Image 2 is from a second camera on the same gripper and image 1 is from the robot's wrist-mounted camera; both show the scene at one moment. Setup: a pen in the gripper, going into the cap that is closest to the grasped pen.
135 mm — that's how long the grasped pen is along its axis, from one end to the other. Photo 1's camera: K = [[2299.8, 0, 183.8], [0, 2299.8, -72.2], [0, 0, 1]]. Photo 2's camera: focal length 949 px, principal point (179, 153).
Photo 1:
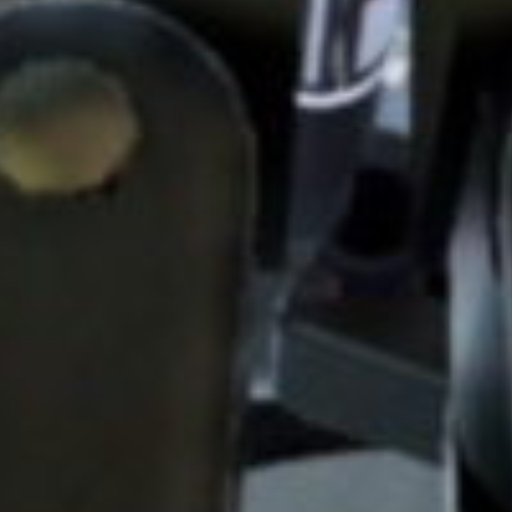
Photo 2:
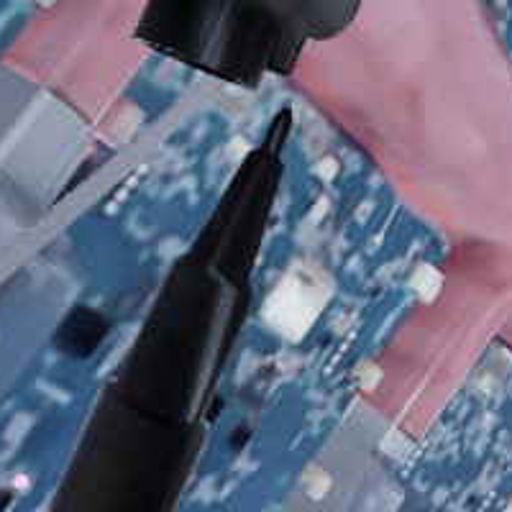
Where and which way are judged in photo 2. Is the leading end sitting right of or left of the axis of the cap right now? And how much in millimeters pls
8.4 mm right
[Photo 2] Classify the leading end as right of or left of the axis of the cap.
Right
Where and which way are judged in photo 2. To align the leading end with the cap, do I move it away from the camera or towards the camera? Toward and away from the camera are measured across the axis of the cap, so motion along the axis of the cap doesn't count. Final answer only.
Towards
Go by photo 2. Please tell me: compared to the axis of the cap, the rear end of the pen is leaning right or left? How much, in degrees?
1° left
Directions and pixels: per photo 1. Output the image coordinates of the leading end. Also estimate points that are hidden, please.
(290, 273)
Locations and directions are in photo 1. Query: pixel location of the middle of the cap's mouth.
(370, 212)
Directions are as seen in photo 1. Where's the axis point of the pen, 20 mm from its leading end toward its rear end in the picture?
(302, 167)
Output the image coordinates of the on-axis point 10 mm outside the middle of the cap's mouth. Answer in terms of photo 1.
(377, 159)
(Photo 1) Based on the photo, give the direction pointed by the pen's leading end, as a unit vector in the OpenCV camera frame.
[0.00, 0.51, 0.86]
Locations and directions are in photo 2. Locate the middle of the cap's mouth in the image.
(194, 63)
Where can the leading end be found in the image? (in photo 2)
(289, 107)
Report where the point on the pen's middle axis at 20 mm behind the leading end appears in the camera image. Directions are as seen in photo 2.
(189, 332)
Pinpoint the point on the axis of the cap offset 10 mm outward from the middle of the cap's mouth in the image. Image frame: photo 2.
(145, 177)
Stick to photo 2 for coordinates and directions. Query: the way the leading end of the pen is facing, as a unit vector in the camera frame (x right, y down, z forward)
[0.41, -0.91, -0.01]
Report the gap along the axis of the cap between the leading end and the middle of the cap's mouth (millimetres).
0.2
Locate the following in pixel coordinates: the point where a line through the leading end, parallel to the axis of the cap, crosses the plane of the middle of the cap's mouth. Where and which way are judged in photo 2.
(290, 105)
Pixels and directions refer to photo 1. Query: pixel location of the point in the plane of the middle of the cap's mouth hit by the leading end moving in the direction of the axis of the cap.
(290, 274)
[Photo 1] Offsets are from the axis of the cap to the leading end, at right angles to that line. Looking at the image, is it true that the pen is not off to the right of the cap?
Yes
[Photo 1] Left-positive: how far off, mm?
5.8 mm
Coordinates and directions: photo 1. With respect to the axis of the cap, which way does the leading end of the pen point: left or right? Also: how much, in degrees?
1° left
